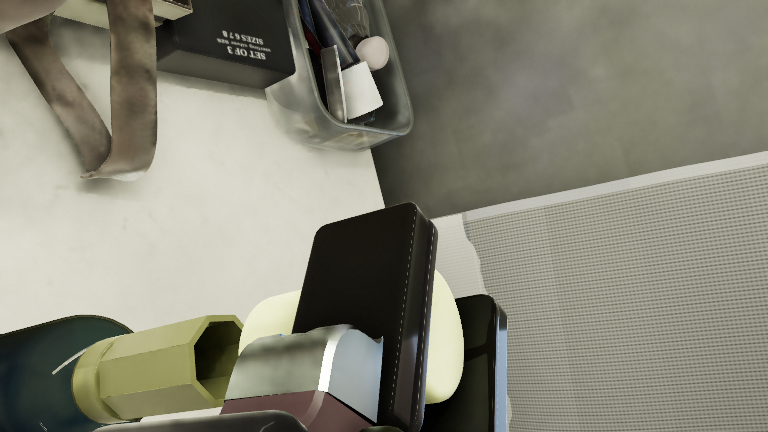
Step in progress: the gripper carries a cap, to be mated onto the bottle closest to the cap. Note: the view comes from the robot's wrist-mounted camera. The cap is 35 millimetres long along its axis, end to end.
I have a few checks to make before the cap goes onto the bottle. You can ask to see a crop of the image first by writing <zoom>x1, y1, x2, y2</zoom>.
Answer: <zoom>10, 12, 430, 432</zoom>
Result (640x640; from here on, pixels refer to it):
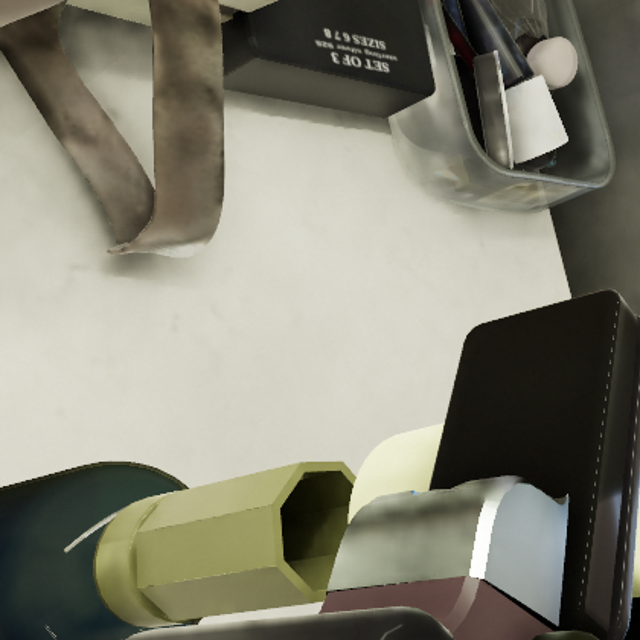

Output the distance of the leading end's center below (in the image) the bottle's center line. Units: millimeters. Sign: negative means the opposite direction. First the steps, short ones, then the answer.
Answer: Leading end at (410, 527), bottle at (328, 529)
Gap along the axis ≈ 17.6 mm
Pushed straight on, it lands at (317, 543)
Its miss has a component of 11.7 px toward the bottom of the picture
Scale that way ≈ 7.21 px/mm
Offset = 11.7 / 7.21 = 1.6 mm
So: +1.6

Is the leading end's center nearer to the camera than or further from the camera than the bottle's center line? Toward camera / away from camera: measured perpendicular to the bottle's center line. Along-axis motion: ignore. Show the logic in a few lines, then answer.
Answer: Leading end at (410, 527), bottle at (328, 529)
Gap along the axis ≈ 17.6 mm
Pushed straight on, it lands at (317, 543)
Its miss has a component of 13.0 px nearer to the camera
Scale that way ≈ 5.41 px/mm
Offset = 13.0 / 5.41 = 2.4 mm
So: nearer

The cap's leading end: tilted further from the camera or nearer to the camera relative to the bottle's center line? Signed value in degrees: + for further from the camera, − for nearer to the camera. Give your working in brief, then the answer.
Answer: Leading end at (410, 527)
10 mm back along its center line: (472, 516)
If it were straight, that would be at (470, 517)
The difference has a component of 2.7 px further from the camera
At about 5.01 px/mm, that's 2.7 / 5.01 = 0.5 mm
Its tail end leans asin(0.5 / 10) = 3° that way, so its leading end points nearer to the camera
So: -3
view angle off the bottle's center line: 43°
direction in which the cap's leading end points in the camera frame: [-0.86, 0.25, 0.45]
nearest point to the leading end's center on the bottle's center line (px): (421, 513)
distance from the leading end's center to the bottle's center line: 2.9 mm
